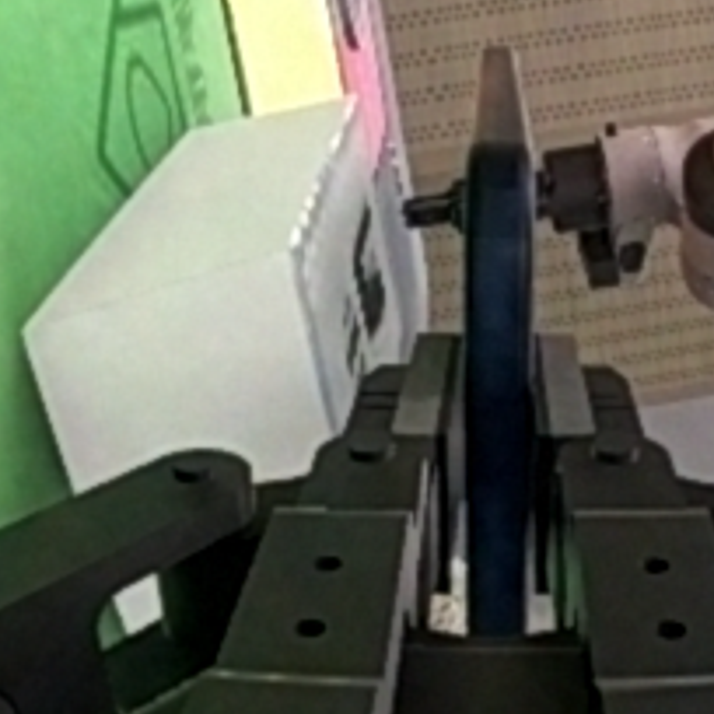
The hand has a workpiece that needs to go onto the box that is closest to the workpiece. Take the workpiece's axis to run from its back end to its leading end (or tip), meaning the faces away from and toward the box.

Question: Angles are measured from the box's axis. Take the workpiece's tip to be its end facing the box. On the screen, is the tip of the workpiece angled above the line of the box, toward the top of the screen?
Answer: Yes
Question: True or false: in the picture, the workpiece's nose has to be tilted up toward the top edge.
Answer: False
